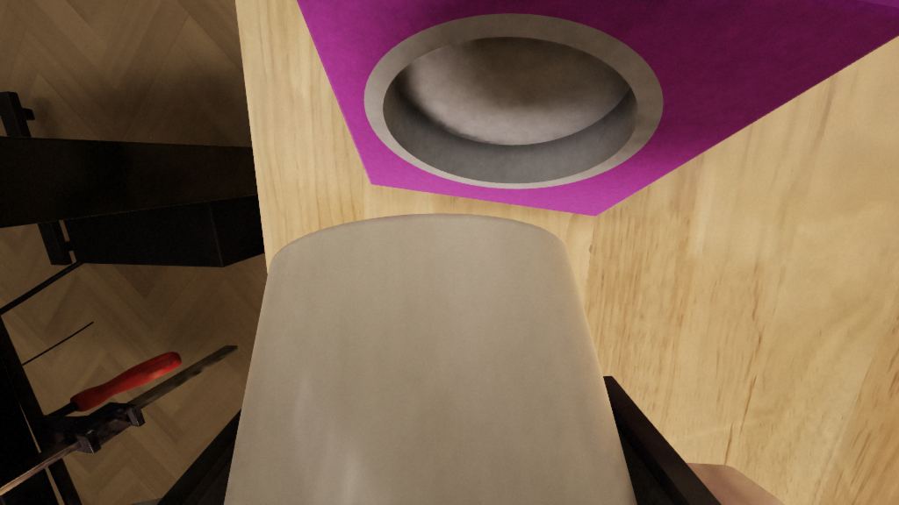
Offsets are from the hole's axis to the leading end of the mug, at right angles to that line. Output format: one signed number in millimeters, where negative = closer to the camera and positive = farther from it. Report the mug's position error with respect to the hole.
-11.1

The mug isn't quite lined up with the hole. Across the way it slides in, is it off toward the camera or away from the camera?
toward

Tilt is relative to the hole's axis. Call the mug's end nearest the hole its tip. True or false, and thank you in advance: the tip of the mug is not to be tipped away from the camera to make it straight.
True

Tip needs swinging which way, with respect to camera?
Toward the camera.

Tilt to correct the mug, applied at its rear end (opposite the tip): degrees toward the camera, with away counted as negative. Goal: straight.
-6.5°

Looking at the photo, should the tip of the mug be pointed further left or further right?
It should be pointed further right.

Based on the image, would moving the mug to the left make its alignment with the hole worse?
Yes
